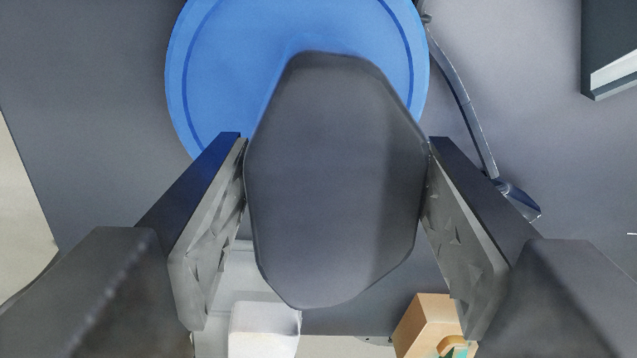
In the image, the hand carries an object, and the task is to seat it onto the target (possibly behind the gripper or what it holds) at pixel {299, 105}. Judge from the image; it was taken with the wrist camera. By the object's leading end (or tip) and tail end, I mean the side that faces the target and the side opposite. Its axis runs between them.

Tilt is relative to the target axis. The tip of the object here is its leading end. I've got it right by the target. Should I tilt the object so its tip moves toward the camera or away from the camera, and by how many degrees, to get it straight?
Tip toward the camera, 10°
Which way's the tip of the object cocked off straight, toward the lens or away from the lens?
Away
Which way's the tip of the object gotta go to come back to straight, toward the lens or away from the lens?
Toward
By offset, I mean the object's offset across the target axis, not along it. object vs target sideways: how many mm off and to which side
6.1 mm, right
